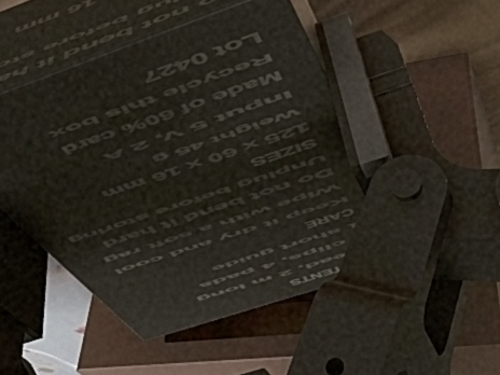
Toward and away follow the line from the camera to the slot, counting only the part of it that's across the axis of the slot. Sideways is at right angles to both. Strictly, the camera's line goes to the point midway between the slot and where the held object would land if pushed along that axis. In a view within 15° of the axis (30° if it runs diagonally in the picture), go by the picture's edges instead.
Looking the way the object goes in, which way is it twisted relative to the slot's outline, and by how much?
Counterclockwise, 12.4°
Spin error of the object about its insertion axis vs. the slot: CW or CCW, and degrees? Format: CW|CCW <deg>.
CCW 12.4
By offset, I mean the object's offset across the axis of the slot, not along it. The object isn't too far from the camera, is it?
No, it isn't.
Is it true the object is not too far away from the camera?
Yes
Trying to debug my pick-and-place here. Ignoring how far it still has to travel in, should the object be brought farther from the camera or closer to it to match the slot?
Farther
